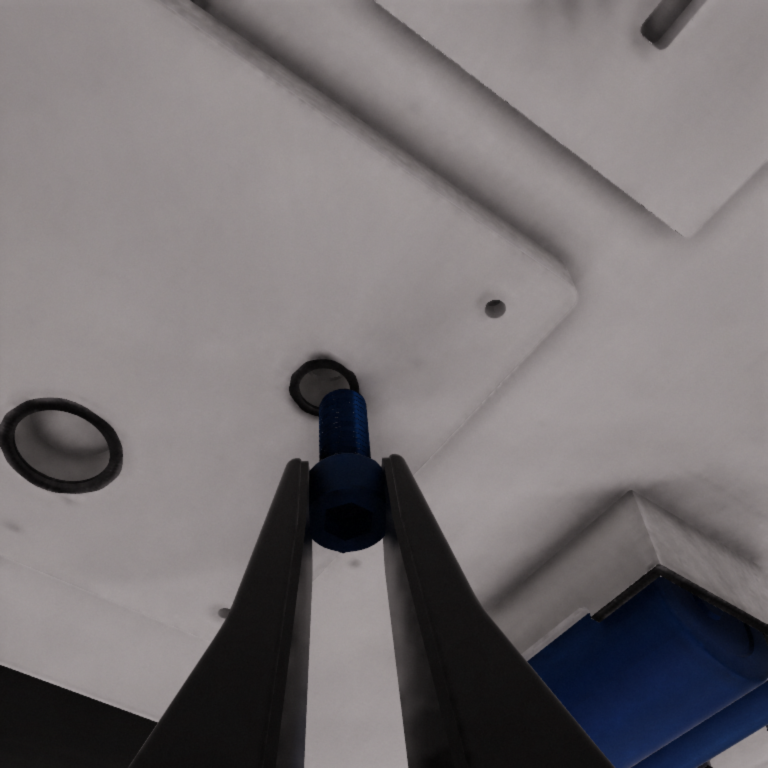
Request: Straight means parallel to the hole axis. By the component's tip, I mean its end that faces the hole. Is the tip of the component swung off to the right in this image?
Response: No.
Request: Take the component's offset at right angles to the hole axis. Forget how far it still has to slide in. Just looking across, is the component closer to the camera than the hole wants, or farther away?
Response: farther away
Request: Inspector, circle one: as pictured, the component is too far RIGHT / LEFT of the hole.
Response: Right
